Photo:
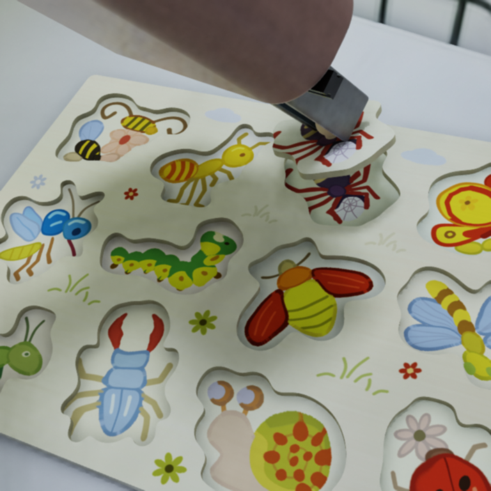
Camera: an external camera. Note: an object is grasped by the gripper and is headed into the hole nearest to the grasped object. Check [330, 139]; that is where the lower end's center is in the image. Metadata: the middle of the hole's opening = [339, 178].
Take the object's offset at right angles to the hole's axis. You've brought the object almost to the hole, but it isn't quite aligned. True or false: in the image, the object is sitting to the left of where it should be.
True
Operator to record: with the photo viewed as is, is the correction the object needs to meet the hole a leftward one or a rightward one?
Rightward
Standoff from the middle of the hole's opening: 29.6 mm
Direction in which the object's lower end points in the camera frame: [0.29, 0.72, 0.63]
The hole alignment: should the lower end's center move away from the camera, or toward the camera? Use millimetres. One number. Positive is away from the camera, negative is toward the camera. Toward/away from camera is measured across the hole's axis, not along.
1.2
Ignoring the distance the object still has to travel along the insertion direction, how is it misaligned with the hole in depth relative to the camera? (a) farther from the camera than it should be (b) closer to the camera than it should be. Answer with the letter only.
b
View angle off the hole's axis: 43°
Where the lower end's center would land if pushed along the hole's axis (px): [330, 180]
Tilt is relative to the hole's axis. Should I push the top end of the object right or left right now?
Right
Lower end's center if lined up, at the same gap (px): [340, 137]
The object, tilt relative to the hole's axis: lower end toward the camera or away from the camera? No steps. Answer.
Toward
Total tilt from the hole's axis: 16°
